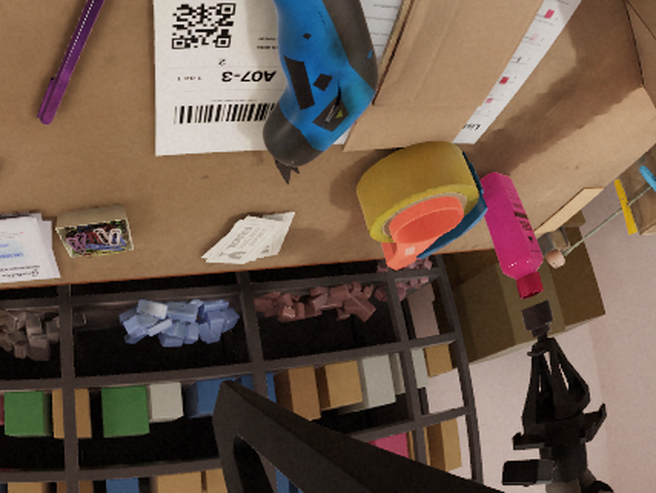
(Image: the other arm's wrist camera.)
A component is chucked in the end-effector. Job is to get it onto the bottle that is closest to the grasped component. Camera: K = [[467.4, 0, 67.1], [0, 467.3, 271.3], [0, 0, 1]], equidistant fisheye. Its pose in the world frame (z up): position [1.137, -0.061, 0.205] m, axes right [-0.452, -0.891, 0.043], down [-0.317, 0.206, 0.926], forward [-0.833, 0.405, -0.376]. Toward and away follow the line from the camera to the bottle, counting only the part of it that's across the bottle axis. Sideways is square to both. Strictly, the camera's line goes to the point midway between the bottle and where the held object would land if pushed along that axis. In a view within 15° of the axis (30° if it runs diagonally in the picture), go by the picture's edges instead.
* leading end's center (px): (534, 305)
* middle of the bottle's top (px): (532, 294)
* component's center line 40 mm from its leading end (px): (543, 343)
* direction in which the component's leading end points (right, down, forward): [-0.12, -0.94, 0.32]
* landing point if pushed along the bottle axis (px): (531, 294)
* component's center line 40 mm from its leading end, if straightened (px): (543, 343)
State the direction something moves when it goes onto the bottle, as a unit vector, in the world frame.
[0.00, 0.00, -1.00]
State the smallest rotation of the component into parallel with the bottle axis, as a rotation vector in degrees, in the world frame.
[-2, 5, 0]
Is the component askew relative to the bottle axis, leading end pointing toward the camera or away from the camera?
toward
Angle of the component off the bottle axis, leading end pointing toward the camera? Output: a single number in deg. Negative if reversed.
5
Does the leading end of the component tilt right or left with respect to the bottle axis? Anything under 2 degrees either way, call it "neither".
neither
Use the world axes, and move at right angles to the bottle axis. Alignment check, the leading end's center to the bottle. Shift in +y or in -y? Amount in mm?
0 mm
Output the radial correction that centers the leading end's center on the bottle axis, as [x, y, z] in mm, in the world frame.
[0.7, 0.0, 0.0]
